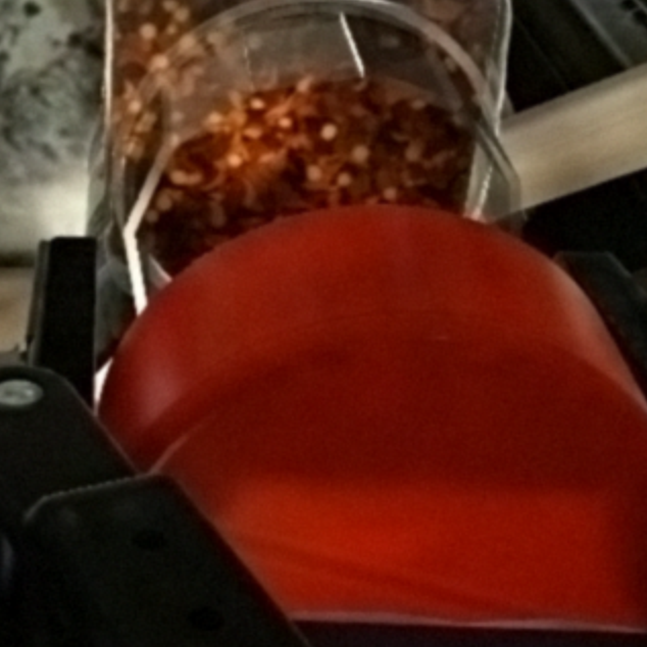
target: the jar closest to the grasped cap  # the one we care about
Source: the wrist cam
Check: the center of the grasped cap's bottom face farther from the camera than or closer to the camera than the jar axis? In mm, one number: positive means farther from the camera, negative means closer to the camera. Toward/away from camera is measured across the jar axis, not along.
6.1
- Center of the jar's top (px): (323, 252)
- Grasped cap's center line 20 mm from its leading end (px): (383, 563)
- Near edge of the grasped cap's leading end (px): (303, 210)
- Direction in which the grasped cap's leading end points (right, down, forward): [0.03, -0.47, 0.88]
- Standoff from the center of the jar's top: 28.3 mm
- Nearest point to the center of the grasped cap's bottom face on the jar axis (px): (354, 386)
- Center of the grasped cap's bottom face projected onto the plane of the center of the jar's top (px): (323, 294)
